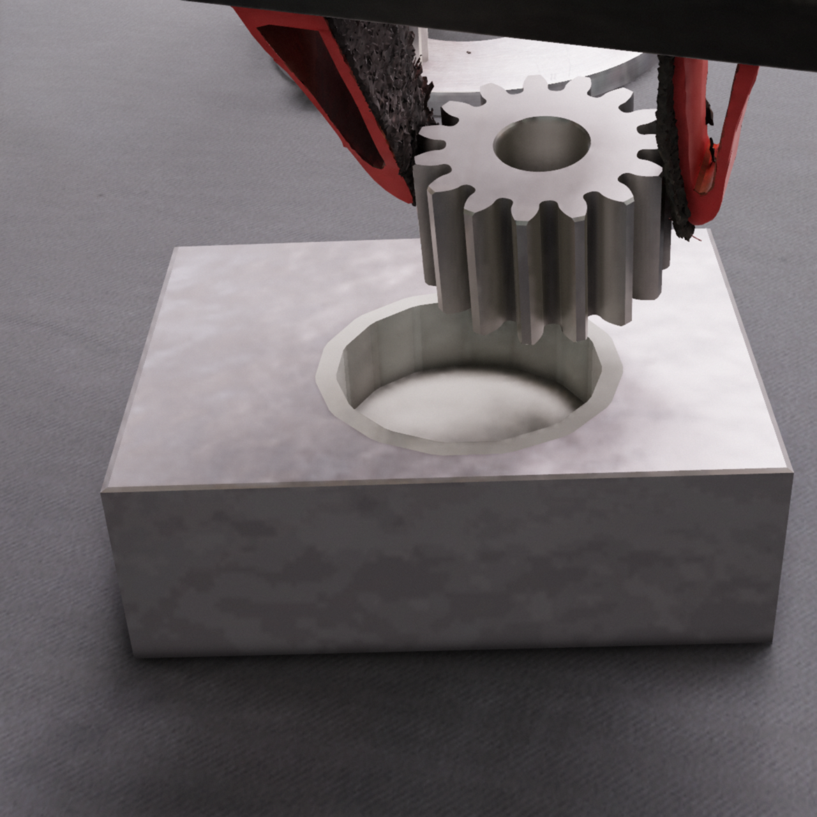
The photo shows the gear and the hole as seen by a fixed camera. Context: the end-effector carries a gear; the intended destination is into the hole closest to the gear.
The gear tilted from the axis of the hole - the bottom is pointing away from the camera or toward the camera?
away

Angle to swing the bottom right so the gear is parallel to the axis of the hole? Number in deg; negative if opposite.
-2

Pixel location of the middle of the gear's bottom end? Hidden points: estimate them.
(545, 265)

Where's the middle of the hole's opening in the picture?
(468, 365)

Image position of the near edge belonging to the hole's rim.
(466, 442)

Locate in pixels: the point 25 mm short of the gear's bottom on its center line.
(541, 144)

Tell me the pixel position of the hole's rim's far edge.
(470, 299)

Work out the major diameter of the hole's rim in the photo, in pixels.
264 px

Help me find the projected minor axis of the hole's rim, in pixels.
142 px

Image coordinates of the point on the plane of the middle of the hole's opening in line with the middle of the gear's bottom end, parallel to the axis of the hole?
(544, 364)

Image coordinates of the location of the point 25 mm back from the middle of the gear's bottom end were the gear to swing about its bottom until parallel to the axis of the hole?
(546, 131)

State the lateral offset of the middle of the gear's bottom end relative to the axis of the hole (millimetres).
13.9 mm
